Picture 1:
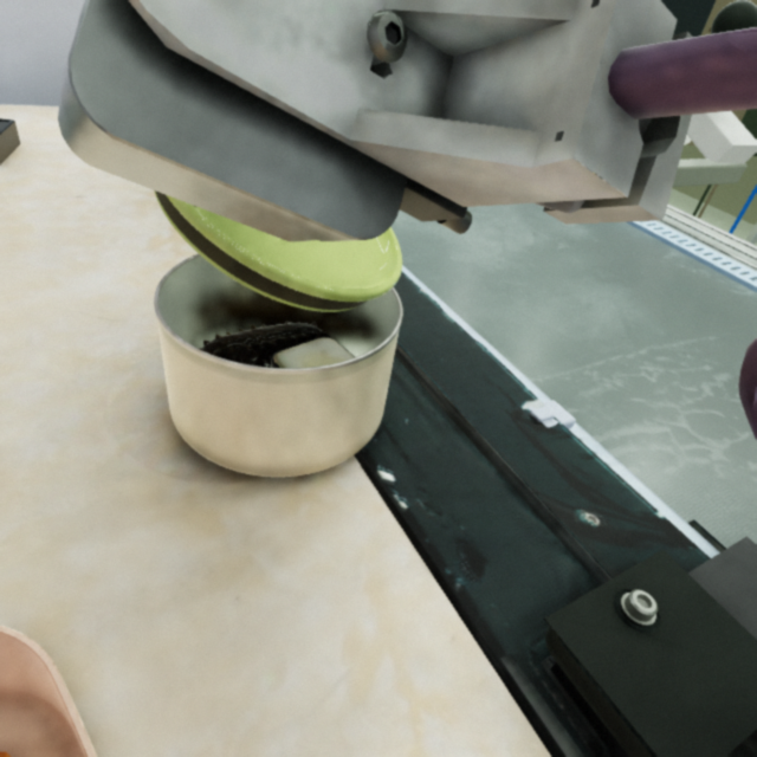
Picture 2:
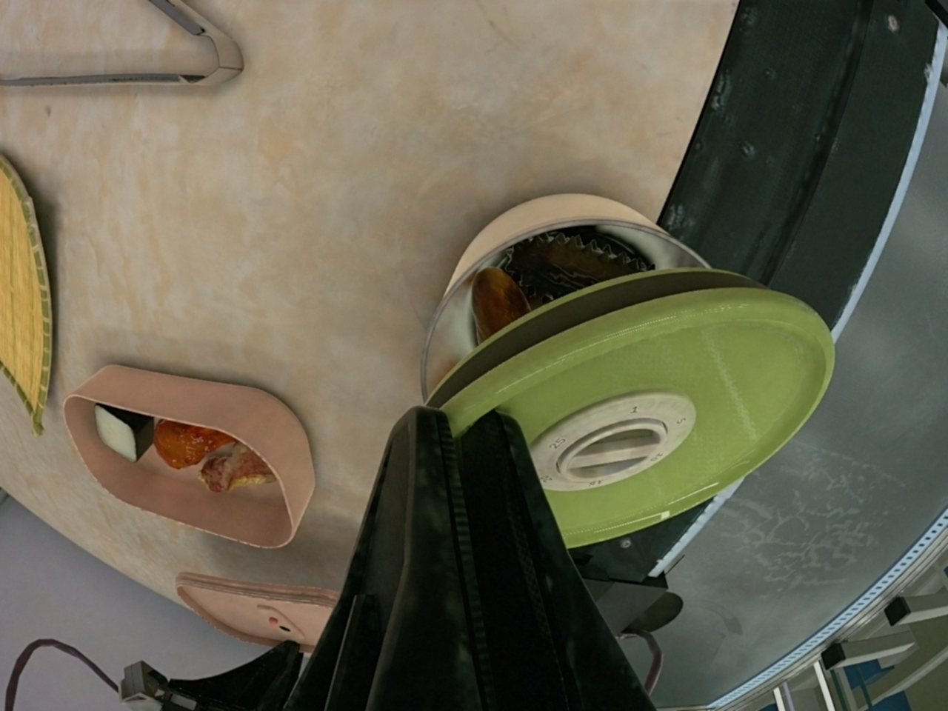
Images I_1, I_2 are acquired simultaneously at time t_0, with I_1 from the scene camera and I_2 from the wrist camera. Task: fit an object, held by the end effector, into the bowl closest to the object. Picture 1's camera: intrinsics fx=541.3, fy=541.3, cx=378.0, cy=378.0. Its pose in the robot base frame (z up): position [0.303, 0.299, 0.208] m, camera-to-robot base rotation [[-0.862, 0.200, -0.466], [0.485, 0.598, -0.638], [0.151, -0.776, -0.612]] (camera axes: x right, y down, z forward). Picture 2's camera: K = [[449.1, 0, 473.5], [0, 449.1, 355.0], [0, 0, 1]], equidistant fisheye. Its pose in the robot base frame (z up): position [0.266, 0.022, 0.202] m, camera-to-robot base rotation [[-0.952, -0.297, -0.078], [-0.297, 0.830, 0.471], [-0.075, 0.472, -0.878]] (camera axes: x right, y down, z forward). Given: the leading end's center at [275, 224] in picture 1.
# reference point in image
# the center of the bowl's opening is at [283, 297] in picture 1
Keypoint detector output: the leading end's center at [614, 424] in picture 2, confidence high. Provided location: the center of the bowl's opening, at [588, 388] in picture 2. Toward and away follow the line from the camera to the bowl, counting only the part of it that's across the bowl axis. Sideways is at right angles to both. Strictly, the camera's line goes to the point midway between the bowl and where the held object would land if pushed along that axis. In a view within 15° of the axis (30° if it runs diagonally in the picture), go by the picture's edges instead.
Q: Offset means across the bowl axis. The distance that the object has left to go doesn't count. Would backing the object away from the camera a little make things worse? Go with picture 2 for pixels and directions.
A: No
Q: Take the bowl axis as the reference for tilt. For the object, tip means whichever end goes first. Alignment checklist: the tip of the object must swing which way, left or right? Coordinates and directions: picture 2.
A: right
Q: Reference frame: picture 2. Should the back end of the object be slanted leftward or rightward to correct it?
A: It should be slanted leftward.
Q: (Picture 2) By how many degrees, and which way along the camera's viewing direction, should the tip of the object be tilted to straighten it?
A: 24° away from the camera
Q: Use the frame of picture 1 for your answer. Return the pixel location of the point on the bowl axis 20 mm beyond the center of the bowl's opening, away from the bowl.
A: [285, 258]
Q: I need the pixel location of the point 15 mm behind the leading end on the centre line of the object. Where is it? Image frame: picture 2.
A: [632, 473]
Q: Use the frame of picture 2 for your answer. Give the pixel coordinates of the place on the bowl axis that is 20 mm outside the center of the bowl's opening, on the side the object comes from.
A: [597, 424]
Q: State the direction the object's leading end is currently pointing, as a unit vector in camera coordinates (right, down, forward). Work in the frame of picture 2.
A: [-0.15, -0.75, 0.64]
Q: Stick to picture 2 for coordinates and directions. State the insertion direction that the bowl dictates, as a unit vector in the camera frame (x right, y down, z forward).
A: [0.08, -0.47, 0.88]
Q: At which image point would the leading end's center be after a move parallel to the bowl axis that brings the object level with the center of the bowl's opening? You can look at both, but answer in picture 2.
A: [595, 364]
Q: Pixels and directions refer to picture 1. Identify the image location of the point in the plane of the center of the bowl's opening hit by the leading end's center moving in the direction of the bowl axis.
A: [273, 287]
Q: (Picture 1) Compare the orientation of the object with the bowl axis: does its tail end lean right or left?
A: right
